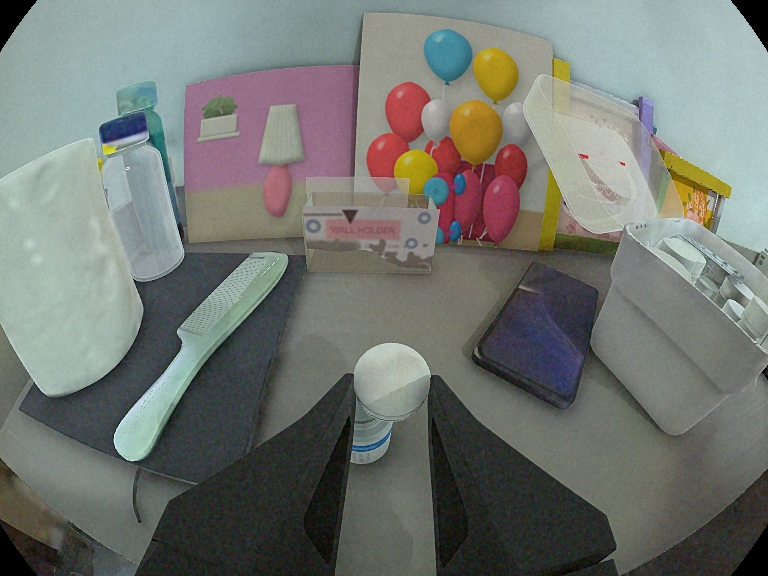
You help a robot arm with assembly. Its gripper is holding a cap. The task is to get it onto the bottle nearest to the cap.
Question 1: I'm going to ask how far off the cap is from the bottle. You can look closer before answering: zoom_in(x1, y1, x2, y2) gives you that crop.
zoom_in(310, 310, 490, 490)
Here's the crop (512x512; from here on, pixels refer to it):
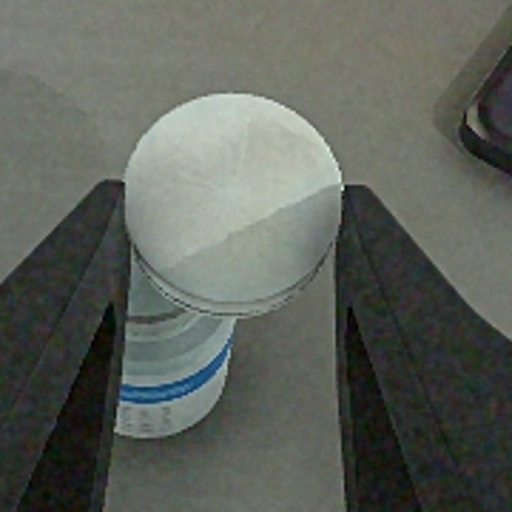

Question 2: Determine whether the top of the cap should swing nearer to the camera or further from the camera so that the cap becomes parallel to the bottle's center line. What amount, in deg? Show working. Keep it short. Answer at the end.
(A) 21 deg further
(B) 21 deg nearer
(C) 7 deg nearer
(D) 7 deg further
Lower end at (230, 216)
10 mm back along its center line: (232, 198)
If it were straight, that would be at (235, 171)
The difference has a component of 23.3 px nearer to the camera
At about 6.49 px/mm, that's 23.3 / 6.49 = 3.6 mm
Its top leans asin(3.6 / 10) = 21° that way, so its lower end points further from the camera
Answer: A

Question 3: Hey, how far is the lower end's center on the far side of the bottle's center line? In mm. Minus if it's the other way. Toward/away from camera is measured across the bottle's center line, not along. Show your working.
Lower end at (230, 216), bottle at (143, 260)
Gap along the axis ≈ 14.8 mm
Pushed straight on, it lands at (223, 272)
Its miss has a component of 8.5 px nearer to the camera
Scale that way ≈ 5.77 px/mm
Offset = 8.5 / 5.77 = 1.5 mm
Answer: -1.5
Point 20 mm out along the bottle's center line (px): (141, 180)
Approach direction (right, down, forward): [-0.04, 0.79, 0.61]
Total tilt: 21 deg
